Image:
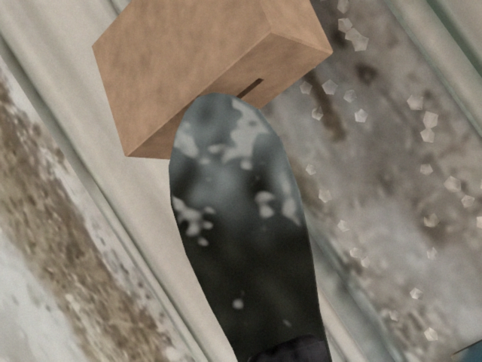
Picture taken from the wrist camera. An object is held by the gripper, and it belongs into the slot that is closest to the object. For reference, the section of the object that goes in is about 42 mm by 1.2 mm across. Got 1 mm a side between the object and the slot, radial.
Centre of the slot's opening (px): (218, 113)
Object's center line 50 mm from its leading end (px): (244, 240)
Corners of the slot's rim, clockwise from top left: (178, 143), (258, 78), (264, 79), (184, 144)
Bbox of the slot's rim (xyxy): [178, 78, 264, 144]
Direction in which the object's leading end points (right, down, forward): [-0.29, -0.87, 0.40]
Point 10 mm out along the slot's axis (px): (227, 137)
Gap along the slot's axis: 3.2 mm
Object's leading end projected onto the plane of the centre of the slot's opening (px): (195, 89)
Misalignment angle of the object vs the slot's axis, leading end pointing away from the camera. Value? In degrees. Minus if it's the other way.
5
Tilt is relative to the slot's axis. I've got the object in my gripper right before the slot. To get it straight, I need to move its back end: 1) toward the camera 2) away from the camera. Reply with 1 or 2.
2
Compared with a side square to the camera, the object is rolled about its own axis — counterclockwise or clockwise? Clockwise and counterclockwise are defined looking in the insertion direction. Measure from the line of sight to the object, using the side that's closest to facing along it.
Counterclockwise
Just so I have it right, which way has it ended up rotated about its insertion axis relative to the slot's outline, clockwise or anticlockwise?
Clockwise
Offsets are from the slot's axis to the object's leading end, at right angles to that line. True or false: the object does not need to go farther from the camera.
False
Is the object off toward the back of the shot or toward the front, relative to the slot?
Toward the front
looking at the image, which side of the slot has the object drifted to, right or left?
left
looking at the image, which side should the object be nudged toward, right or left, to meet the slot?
right
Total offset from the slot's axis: 23.0 mm
